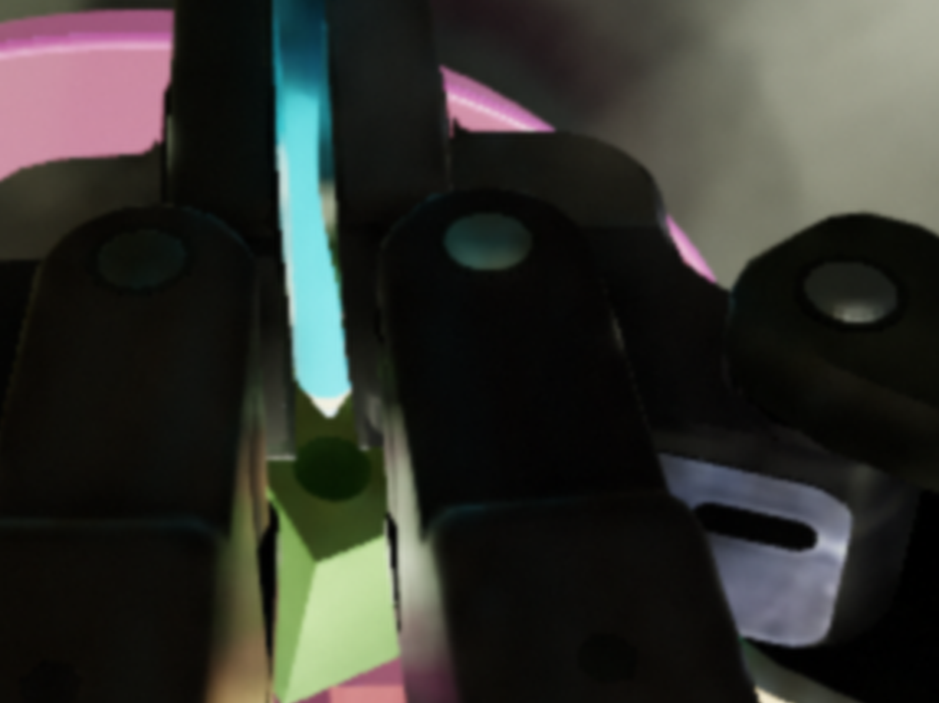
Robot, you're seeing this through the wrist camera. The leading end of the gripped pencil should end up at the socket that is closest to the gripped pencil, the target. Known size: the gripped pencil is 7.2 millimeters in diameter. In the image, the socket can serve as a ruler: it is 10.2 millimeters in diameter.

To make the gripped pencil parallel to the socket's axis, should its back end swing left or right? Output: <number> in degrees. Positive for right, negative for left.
+5.0

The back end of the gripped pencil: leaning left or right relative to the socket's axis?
left

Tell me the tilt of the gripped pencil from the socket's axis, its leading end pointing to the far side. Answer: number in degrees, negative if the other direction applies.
+18.5

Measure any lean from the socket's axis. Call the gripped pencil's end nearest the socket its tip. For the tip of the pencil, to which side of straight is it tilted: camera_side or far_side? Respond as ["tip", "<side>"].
["tip", "far_side"]

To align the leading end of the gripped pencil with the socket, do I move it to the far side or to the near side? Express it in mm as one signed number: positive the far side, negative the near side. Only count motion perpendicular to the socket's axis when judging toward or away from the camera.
+3
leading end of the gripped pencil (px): (329, 413)
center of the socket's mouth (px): (332, 468)
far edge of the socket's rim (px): (339, 437)
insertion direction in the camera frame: [-0.16, 0.64, 0.75]
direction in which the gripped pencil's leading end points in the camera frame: [-0.02, 0.39, 0.92]
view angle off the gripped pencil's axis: 20.2 degrees
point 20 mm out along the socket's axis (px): (354, 372)
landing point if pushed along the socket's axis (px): (313, 485)
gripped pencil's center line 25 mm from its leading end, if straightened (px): (358, 277)
